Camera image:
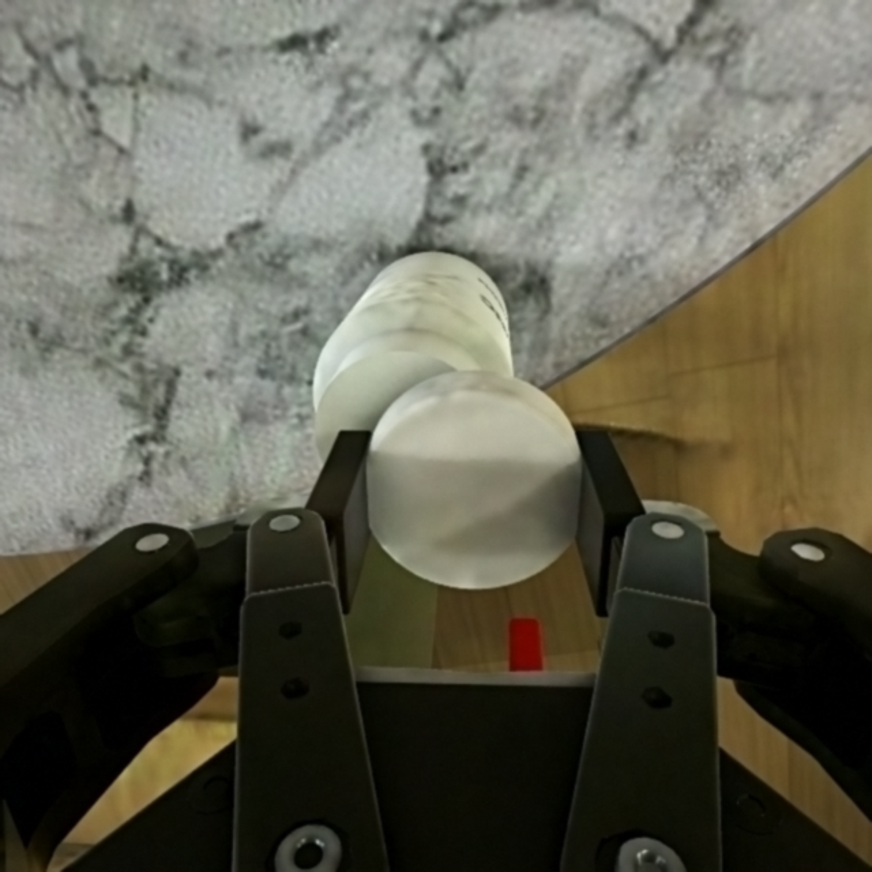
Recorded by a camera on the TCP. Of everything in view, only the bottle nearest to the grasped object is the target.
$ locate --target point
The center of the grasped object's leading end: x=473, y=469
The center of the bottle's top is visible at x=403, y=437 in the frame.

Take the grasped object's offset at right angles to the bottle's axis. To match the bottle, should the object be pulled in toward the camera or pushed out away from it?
Pulled in

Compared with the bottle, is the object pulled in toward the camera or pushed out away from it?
Pushed out

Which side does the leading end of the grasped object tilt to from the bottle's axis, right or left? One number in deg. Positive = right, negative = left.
-0.4
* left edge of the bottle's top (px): x=313, y=423
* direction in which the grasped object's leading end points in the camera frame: [0.06, -0.42, 0.91]

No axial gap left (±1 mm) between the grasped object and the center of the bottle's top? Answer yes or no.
no
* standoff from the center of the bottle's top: 0.005 m
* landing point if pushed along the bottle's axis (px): x=473, y=460
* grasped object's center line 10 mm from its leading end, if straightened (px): x=472, y=492
